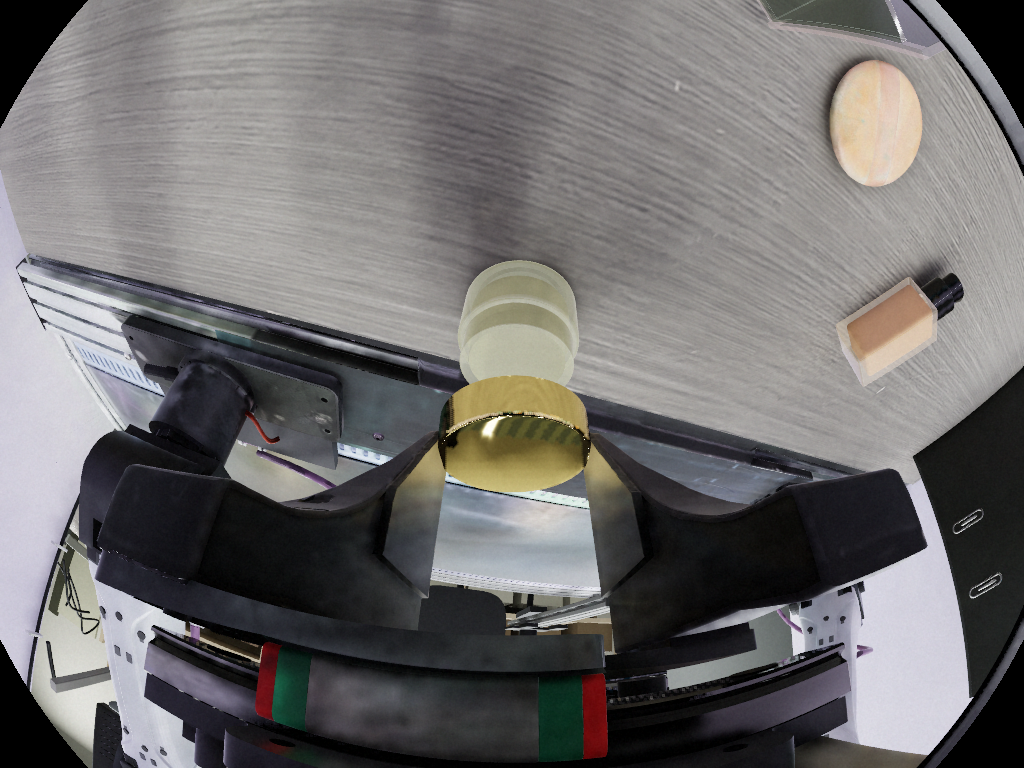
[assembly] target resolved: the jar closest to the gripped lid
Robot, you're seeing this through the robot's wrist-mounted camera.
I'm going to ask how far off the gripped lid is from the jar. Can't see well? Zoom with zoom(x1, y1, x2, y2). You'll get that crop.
zoom(410, 270, 620, 480)
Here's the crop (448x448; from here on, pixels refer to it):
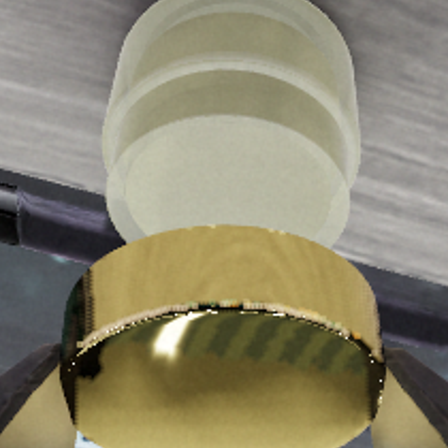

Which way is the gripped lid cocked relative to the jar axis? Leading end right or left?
left

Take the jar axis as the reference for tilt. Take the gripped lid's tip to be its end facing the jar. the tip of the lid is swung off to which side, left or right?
left

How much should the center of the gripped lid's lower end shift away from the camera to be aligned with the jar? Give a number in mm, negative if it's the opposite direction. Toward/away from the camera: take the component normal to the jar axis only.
-2.1

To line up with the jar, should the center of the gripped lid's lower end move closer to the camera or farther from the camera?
closer

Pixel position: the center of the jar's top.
(227, 208)

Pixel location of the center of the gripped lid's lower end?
(221, 329)

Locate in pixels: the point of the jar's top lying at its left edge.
(104, 200)

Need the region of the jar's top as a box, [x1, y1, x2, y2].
[105, 114, 350, 284]

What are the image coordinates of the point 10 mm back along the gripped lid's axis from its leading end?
(222, 377)

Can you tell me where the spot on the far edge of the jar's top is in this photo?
(222, 283)

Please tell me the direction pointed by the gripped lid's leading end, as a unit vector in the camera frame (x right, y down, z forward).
[-0.01, -0.75, 0.66]

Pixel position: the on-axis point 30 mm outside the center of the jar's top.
(218, 335)

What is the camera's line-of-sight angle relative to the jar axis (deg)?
47

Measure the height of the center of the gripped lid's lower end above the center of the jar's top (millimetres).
27.3

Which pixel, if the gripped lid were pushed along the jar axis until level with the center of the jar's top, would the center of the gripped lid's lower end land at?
(228, 215)
